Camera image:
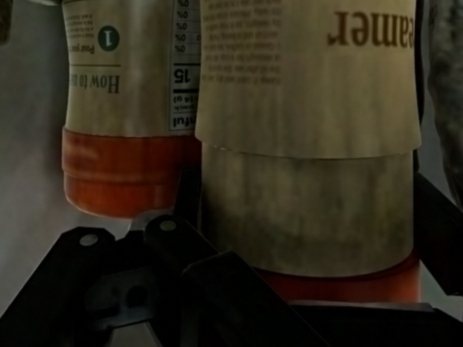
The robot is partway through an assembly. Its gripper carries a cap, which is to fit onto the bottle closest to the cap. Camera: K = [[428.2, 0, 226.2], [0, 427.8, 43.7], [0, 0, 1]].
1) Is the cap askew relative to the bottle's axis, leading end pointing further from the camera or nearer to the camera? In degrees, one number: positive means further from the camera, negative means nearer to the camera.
5
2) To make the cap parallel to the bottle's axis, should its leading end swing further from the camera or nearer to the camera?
nearer
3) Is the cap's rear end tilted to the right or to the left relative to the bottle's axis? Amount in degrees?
1 degree left
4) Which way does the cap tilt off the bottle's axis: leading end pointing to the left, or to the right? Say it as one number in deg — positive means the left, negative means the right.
-1
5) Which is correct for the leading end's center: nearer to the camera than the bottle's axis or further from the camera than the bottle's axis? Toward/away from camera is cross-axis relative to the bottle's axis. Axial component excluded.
further
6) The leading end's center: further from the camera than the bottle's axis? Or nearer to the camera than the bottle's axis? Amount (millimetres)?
6 mm further
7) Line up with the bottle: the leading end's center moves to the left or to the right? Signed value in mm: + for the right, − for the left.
0
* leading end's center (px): (303, 233)
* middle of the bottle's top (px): (303, 225)
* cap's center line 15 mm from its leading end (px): (302, 279)
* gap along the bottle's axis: 5 mm
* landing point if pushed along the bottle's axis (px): (303, 218)
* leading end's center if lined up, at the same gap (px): (303, 241)
